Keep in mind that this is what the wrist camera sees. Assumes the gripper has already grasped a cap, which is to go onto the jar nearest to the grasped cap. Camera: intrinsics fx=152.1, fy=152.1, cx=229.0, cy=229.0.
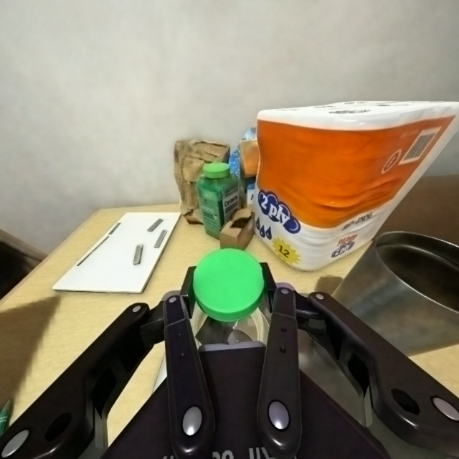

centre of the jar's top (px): [227, 321]
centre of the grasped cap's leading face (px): [228, 283]
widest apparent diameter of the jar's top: 80 px
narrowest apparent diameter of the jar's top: 70 px
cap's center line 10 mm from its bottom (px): [228, 277]
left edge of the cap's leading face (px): [194, 287]
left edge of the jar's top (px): [192, 325]
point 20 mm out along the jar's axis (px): [226, 309]
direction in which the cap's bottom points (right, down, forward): [0.03, 0.76, 0.65]
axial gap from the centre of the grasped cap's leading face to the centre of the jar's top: 5.0 mm
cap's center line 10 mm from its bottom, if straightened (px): [228, 277]
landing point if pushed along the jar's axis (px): [229, 286]
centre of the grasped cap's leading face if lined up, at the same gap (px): [227, 318]
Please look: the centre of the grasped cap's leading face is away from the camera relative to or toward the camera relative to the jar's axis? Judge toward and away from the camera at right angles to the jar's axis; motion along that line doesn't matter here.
away
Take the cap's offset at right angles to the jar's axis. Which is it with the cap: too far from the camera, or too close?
Too far from the camera, 27.3 mm.
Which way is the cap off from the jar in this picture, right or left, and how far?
Right, 3.4 mm
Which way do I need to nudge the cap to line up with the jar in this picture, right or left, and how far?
Left, 3.4 mm
